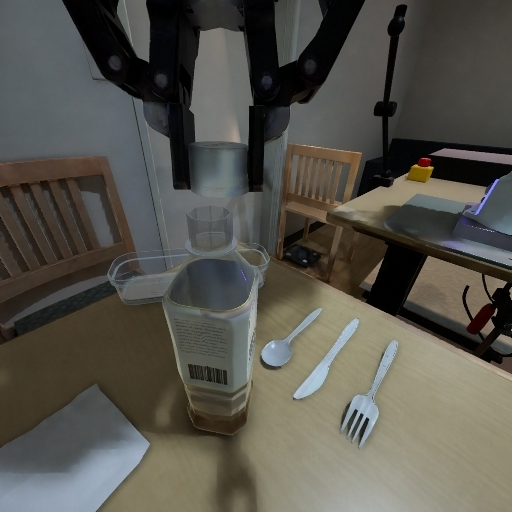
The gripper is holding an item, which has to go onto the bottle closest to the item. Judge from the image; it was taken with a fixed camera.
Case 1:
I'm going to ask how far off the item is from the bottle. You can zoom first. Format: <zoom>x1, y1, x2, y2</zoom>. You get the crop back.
<zoom>180, 110, 310, 240</zoom>
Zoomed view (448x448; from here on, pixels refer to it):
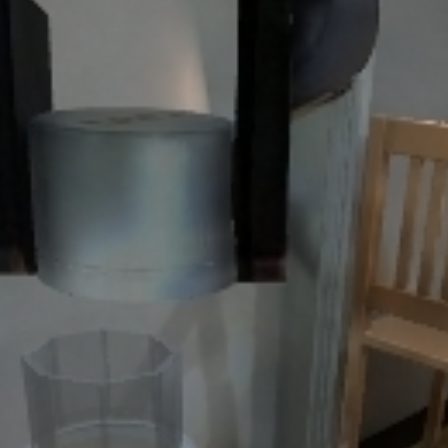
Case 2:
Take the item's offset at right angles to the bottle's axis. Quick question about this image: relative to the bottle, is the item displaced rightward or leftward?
It's displaced rightward.
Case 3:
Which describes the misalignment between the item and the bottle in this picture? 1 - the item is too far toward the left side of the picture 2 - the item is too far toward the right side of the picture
2
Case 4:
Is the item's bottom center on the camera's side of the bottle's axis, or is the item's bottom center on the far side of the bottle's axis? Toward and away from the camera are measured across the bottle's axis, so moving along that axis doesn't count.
Camera's side
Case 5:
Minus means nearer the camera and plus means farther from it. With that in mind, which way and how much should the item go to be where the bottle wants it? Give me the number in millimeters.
+4 mm
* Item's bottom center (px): (142, 270)
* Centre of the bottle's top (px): (102, 353)
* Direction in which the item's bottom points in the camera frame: [-0.04, 0.85, 0.53]
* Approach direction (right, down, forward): [-0.04, 0.85, 0.52]
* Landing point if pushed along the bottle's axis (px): (145, 359)
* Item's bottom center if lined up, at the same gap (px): (96, 264)
